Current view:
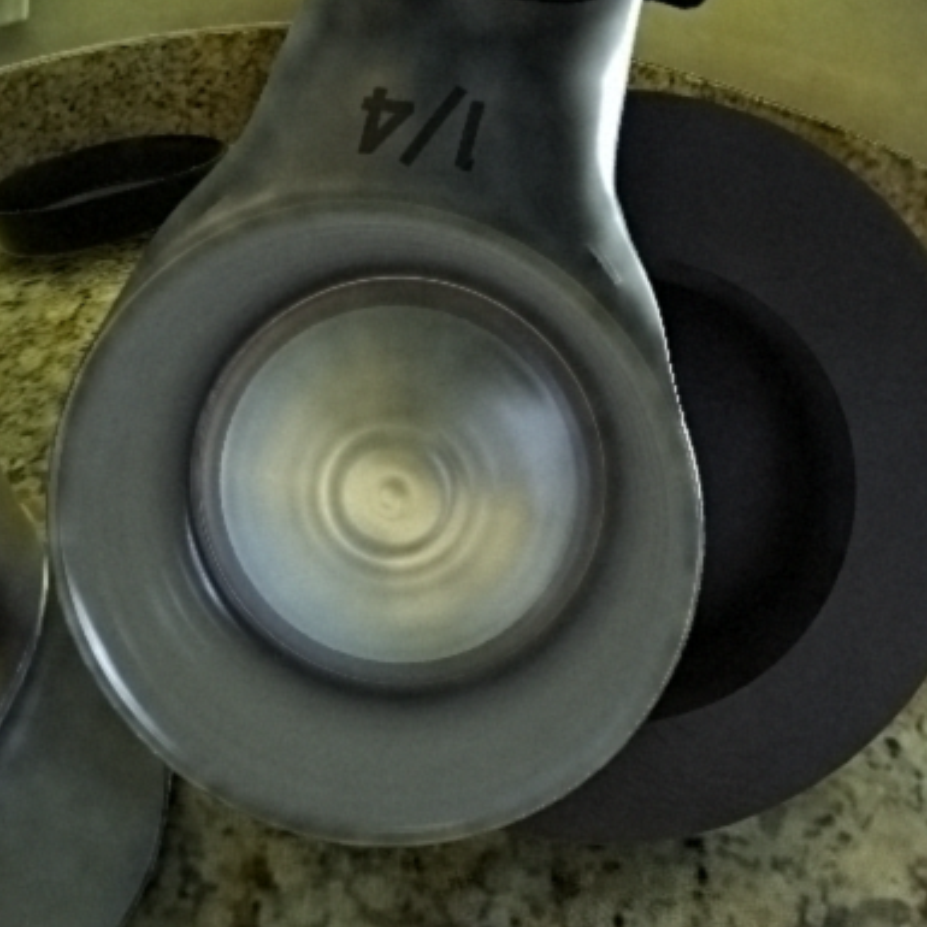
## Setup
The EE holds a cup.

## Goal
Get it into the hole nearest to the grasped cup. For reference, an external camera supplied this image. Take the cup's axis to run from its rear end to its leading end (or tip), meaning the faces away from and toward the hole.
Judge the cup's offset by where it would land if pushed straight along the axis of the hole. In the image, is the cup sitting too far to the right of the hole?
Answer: No
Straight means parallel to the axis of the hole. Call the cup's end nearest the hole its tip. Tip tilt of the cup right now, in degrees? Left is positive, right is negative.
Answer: +5°
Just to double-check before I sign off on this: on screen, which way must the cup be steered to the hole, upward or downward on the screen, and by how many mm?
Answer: Downward, 3.8 mm
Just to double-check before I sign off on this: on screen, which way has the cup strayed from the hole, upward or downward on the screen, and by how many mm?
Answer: Upward, 3.8 mm
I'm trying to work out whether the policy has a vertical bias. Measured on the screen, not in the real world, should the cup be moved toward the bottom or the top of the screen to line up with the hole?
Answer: Bottom
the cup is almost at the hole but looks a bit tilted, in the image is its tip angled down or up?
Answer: its tip is angled up.
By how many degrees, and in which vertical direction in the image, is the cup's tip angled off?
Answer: 4° up
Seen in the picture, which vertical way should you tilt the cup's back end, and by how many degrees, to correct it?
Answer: Up, 4°
